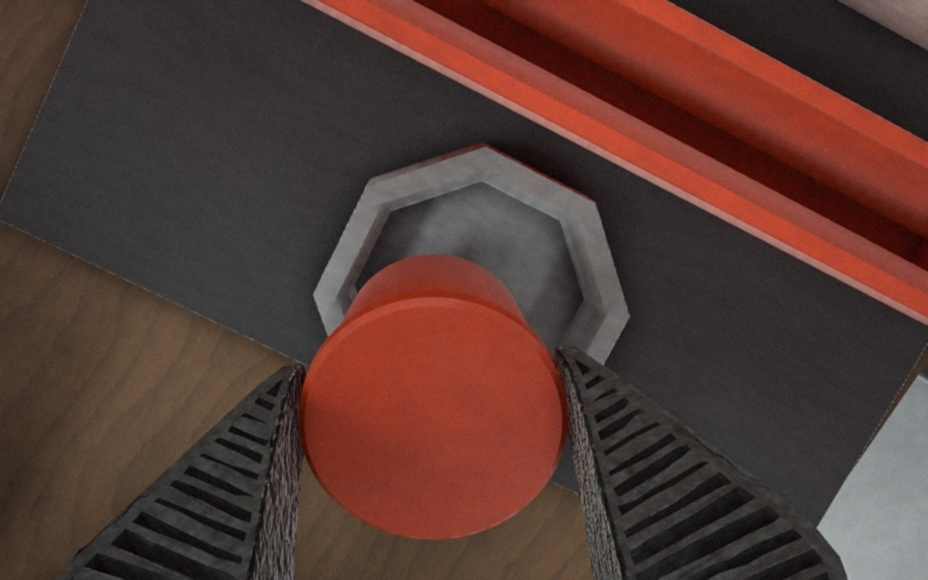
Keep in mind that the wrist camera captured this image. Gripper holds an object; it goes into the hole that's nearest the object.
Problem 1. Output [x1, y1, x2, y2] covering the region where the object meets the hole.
[170, 20, 730, 580]
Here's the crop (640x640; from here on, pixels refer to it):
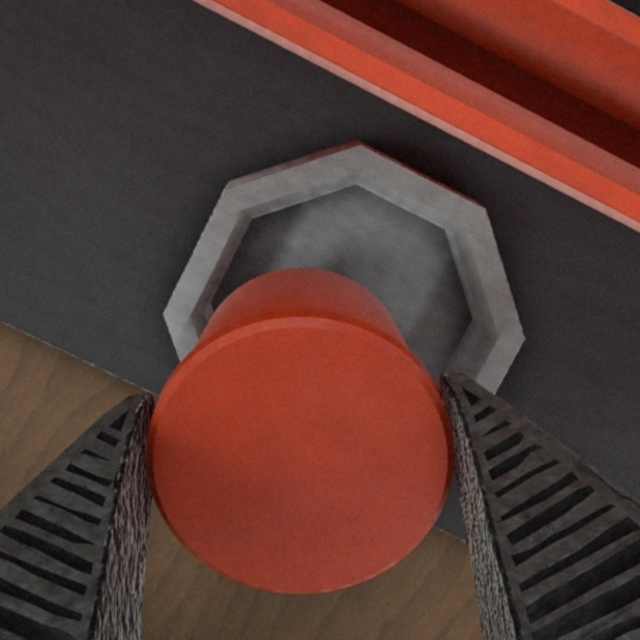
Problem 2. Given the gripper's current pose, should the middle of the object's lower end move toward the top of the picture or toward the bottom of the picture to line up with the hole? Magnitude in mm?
up, 5 mm
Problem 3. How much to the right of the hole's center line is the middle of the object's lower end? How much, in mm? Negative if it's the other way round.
-7
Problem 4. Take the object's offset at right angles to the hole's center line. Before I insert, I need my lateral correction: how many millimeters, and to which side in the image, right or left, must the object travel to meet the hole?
7 mm, right
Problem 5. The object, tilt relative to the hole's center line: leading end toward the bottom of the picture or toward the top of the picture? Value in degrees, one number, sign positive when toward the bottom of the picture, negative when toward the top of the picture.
-9
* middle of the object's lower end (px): (301, 364)
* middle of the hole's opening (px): (344, 326)
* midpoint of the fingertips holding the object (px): (297, 392)
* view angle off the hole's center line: 12 degrees
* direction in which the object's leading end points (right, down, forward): [-0.02, -0.34, 0.94]
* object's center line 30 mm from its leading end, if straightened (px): (303, 419)
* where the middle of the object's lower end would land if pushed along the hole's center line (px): (301, 356)
